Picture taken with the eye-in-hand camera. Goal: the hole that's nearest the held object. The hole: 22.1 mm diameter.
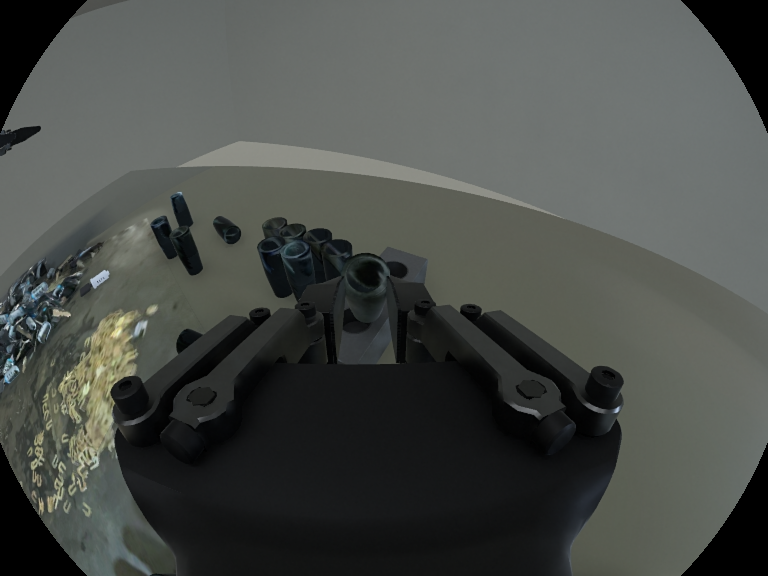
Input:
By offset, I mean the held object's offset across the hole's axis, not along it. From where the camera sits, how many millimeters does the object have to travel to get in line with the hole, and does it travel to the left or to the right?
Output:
8.4 mm, to the left
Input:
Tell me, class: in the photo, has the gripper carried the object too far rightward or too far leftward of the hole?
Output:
It has carried it too far rightward.
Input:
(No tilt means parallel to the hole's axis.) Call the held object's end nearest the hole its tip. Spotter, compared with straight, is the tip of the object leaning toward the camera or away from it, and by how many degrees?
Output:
Away from the camera, 24°
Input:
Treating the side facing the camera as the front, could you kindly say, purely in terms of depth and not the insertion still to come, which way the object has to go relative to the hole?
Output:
Toward the front
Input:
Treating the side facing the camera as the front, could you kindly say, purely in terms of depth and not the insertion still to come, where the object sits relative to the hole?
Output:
Behind it
